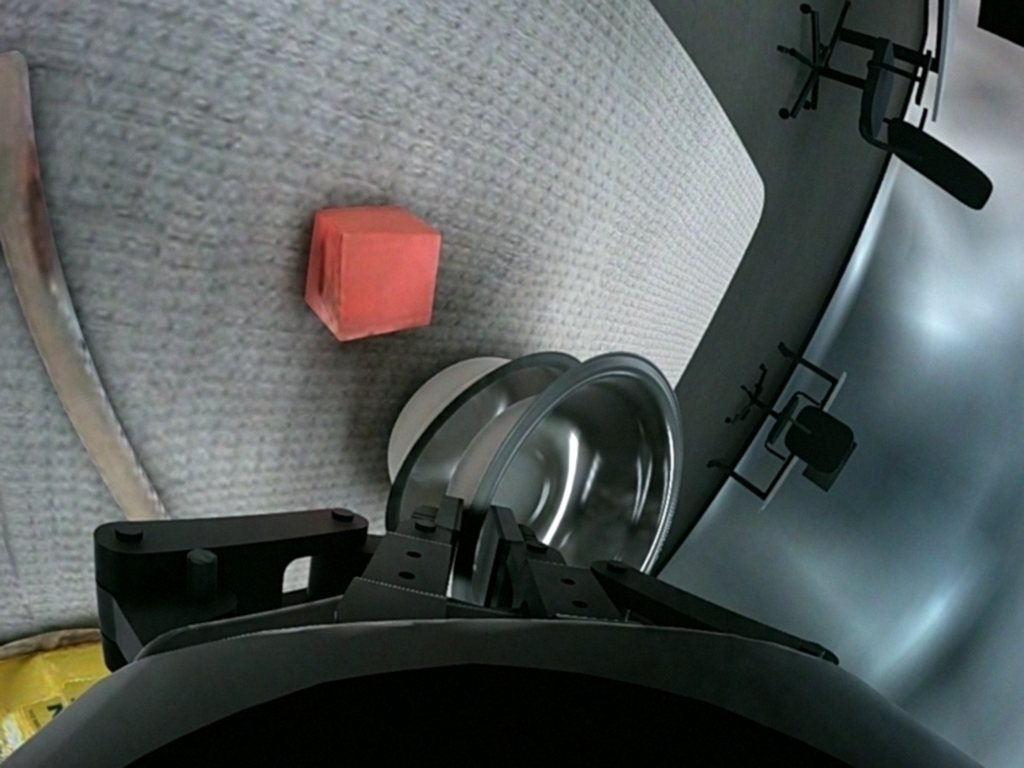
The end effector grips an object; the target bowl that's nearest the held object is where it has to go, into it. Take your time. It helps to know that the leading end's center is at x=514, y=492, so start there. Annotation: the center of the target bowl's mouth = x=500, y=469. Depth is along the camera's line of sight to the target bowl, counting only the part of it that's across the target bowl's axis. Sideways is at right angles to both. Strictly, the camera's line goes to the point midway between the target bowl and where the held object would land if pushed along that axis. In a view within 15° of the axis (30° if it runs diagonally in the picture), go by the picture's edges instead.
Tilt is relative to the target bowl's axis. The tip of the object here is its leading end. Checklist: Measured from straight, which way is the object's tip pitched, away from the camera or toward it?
The tip is pitched 16° away from the camera.
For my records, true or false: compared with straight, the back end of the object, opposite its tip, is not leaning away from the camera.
True
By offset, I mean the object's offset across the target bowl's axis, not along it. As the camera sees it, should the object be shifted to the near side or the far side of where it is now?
the far side
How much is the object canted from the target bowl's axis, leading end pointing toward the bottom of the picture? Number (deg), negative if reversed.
14
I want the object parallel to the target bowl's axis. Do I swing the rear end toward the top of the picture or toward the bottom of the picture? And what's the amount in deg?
down, 14 degrees
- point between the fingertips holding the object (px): x=470, y=537
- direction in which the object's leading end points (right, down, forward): [-0.68, -0.18, 0.71]
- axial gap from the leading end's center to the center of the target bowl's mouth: 26 mm
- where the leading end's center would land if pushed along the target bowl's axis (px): x=476, y=456
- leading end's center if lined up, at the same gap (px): x=536, y=502
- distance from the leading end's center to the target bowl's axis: 26 mm
